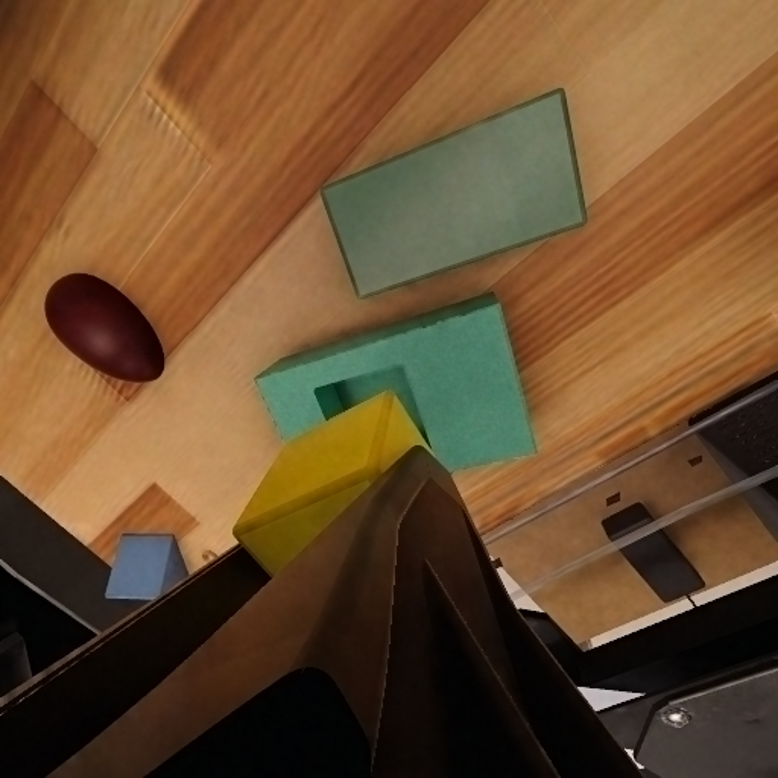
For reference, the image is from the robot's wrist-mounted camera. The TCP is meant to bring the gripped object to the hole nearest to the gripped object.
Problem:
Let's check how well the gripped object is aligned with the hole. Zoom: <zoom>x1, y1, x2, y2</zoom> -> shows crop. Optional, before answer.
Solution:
<zoom>210, 290, 530, 610</zoom>
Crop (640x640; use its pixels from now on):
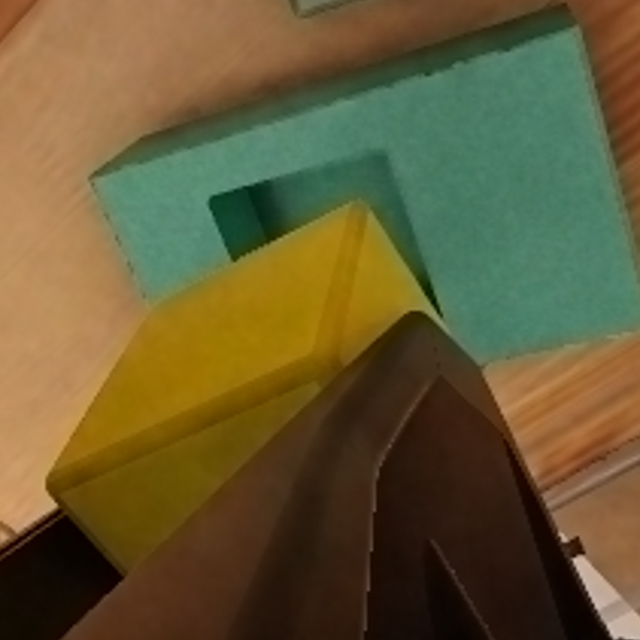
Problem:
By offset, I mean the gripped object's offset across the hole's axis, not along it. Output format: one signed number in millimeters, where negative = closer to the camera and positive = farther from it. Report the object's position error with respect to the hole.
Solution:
-10
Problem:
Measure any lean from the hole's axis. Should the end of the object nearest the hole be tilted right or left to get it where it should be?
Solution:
right
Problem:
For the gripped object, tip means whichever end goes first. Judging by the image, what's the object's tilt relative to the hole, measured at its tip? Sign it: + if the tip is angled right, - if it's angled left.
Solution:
-4°
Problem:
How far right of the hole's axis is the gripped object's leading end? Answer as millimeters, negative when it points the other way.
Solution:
4
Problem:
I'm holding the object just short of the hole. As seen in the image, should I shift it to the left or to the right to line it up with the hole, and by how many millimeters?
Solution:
To the left, 4 mm
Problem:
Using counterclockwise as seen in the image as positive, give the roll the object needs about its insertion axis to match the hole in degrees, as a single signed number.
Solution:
-12
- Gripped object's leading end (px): (324, 352)
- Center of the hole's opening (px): (326, 262)
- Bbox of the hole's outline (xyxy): [204, 145, 446, 364]
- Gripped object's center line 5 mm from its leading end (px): (318, 379)
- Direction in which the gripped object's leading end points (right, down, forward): [0.10, -0.41, 0.90]
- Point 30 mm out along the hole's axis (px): (283, 362)
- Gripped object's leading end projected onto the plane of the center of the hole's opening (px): (371, 218)
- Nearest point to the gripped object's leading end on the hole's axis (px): (264, 406)
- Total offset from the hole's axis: 11 mm
